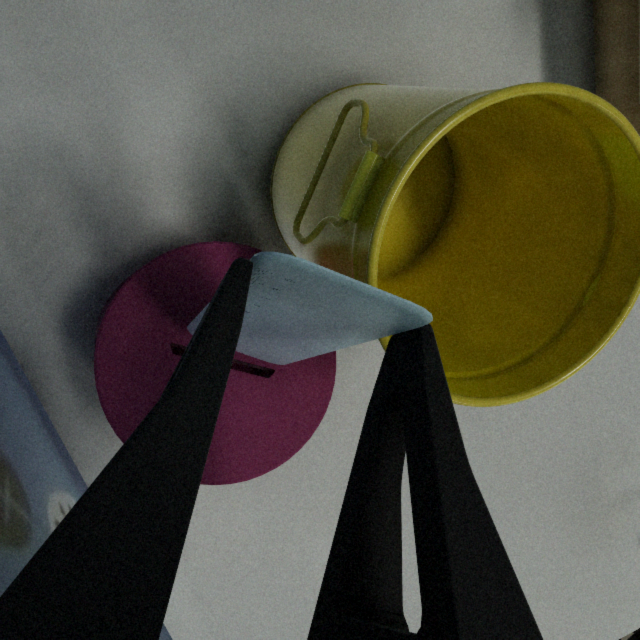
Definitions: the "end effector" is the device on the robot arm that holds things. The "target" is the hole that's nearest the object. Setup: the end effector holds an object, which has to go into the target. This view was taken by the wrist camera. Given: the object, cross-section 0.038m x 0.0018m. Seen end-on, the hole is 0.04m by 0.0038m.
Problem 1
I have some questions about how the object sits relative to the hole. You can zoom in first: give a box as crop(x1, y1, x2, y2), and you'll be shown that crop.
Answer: crop(70, 170, 390, 490)
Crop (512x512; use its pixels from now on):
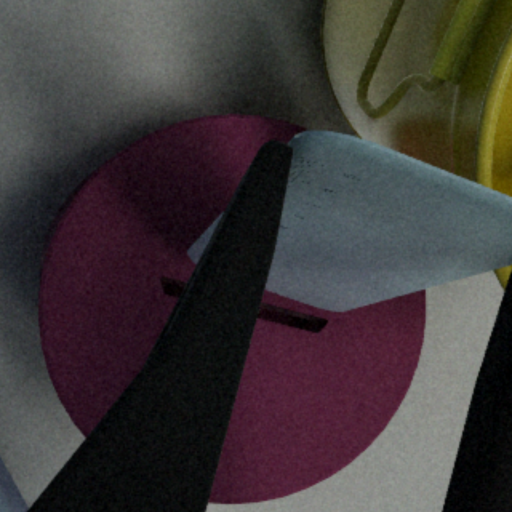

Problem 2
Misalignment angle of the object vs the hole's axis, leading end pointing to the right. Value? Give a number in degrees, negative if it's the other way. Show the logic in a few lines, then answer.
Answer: Leading end at (263, 286)
50 mm back along its center line: (316, 259)
If it were straight, that would be at (319, 277)
The difference has a component of 3.2 px to the left
At about 5.41 px/mm, that's 3.2 / 5.41 = 0.6 mm
Its tail end leans asin(0.6 / 50) = 1° that way, so its leading end points to the right
Answer: 1

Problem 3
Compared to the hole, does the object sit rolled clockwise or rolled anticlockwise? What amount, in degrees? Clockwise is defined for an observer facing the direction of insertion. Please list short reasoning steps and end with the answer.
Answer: Across its leading end, its midline runs from (198, 263) to (325, 307)
Matched to the hole, that would run from (196, 268) to (327, 303)
So it's rolled about 4° clockwise
Answer: Clockwise, 4 degrees

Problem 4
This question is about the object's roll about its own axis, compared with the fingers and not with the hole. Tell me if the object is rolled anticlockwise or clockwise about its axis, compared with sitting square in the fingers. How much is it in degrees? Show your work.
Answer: Across its leading end, its midline runs from (198, 263) to (325, 307)
Square in the fingers, that would run from (197, 265) to (326, 306)
So it's rolled about 2° clockwise
Answer: Clockwise, 2 degrees

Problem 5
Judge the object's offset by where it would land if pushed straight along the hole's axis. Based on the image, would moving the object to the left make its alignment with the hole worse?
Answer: No

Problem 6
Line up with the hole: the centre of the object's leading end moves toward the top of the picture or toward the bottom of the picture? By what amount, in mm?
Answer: Down, 4.5 mm

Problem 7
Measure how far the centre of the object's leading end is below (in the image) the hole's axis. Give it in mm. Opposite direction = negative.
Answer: -4.5

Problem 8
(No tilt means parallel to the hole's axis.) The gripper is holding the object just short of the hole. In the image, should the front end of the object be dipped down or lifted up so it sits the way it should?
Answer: up

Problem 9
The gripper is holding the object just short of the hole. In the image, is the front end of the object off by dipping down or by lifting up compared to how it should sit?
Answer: down
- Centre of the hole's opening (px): (244, 306)
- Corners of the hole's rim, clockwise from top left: (161, 275), (327, 319), (323, 335), (156, 292)
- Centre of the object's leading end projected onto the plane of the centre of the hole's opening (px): (257, 287)
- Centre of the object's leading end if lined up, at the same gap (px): (250, 306)
